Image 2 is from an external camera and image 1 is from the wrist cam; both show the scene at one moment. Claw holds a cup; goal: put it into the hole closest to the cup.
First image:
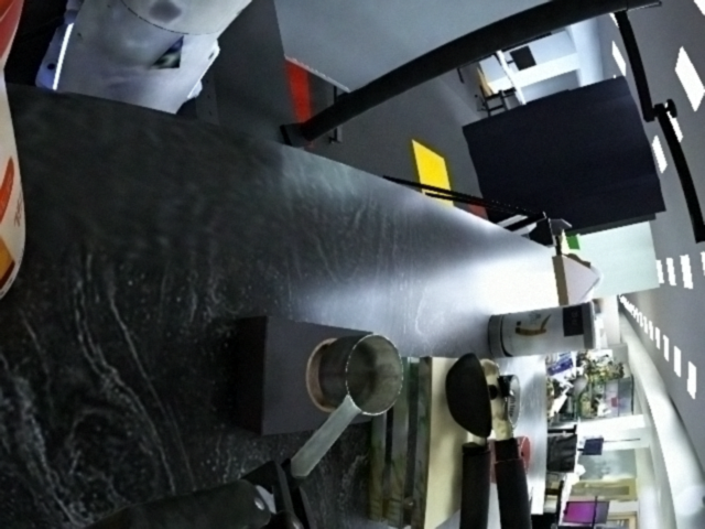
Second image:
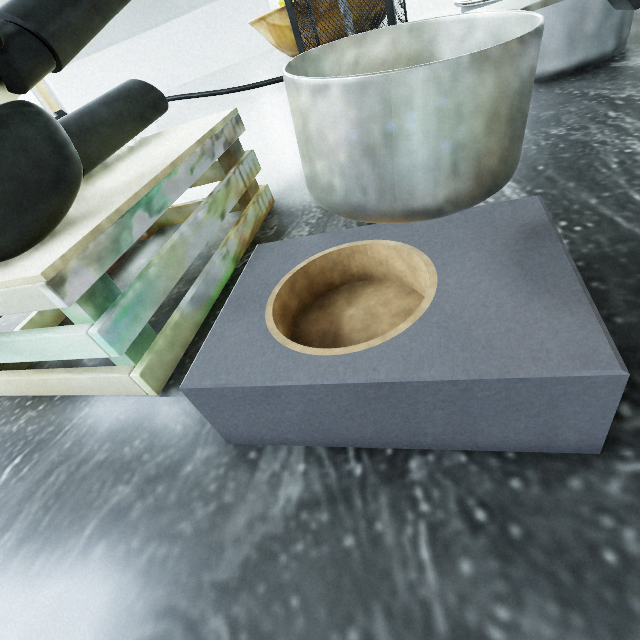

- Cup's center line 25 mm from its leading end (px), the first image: (378, 374)
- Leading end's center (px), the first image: (346, 373)
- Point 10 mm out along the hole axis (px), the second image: (337, 260)
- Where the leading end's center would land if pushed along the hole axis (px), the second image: (422, 285)
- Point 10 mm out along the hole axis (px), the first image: (345, 376)
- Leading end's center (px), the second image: (405, 178)

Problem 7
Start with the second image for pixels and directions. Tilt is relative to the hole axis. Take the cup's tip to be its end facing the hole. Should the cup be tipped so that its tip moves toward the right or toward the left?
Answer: Its tip should move toward the right.

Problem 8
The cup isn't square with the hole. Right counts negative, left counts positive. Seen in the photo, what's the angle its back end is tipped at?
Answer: -7°
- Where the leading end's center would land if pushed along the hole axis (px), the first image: (310, 371)
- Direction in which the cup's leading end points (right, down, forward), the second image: [0.18, 0.72, 0.68]
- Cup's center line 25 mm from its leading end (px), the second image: (402, 33)
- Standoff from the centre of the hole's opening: 29.7 mm

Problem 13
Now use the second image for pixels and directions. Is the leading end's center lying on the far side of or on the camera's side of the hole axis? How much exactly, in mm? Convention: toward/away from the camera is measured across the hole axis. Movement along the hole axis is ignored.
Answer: Camera's side, 6.8 mm

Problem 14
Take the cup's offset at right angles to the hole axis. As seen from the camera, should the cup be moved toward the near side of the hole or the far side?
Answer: far

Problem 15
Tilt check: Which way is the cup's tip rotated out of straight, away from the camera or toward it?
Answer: The tip is rotated 2° away from the camera.

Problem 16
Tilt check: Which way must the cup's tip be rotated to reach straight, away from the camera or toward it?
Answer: The tip must be rotated 2° toward the camera.
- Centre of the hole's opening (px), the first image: (334, 375)

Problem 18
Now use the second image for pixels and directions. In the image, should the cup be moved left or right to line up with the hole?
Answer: Left

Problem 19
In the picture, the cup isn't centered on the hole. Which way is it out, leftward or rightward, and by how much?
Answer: Rightward, 20.1 mm
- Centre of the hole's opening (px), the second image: (346, 289)

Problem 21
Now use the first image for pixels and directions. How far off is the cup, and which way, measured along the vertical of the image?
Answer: 1.6 mm toward the top
